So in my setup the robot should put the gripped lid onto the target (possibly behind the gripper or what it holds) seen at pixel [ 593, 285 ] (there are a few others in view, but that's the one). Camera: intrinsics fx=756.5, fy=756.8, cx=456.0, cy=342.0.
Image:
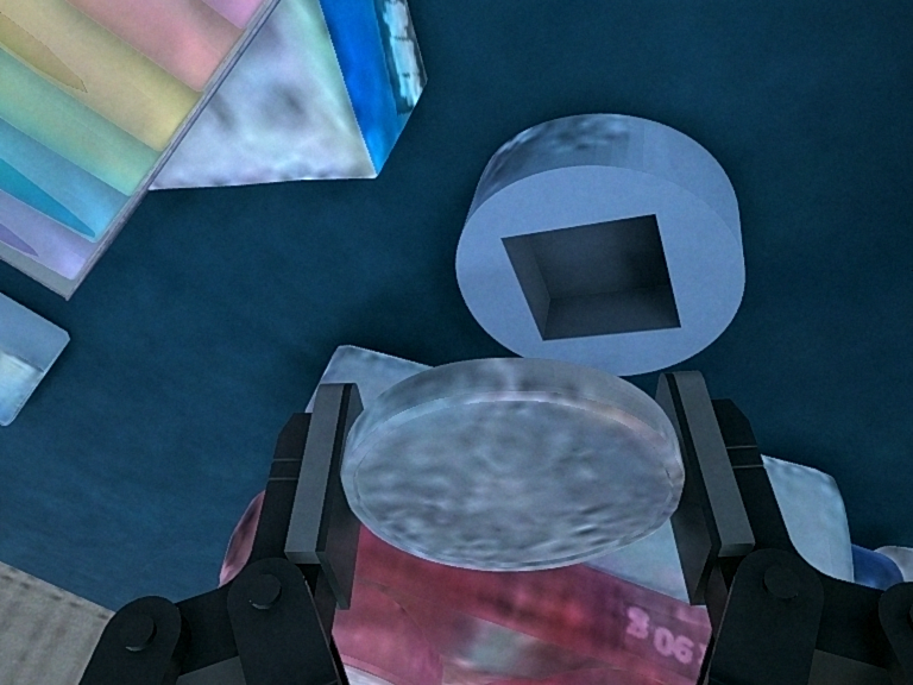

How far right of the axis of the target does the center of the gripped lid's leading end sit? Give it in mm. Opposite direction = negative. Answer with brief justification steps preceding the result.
Leading end at (511, 463), target at (593, 285)
Gap along the axis ≈ 40.7 mm
Pushed straight on, it lands at (541, 308)
Its miss has a component of 48.2 px left
Scale that way ≈ 4.71 px/mm
Offset = 48.2 / 4.71 = 10.2 mm
=> -10.2
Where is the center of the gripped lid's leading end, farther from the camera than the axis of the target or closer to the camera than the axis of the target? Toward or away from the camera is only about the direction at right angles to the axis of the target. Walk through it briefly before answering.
Leading end at (511, 463), target at (593, 285)
Gap along the axis ≈ 40.7 mm
Pushed straight on, it lands at (541, 308)
Its miss has a component of 30.5 px farther from the camera
Scale that way ≈ 3.34 px/mm
Offset = 30.5 / 3.34 = 9.1 mm
=> farther
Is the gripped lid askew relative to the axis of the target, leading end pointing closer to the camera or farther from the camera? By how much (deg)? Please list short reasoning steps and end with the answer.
Leading end at (511, 463)
10 mm back along its center line: (513, 511)
If it were straight, that would be at (502, 510)
The difference has a component of 0.5 px closer to the camera
At about 2.82 px/mm, that's 0.5 / 2.82 = 0.2 mm
Its tail end leans asin(0.2 / 10) = 1° that way, so its leading end points farther from the camera
=> farther, 1°
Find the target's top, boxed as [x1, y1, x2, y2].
[458, 165, 744, 375]
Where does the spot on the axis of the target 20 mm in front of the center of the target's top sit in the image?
(584, 356)
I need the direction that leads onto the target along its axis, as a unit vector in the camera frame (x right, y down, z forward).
[0.21, -0.73, 0.65]
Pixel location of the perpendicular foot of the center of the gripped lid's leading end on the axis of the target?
(572, 445)
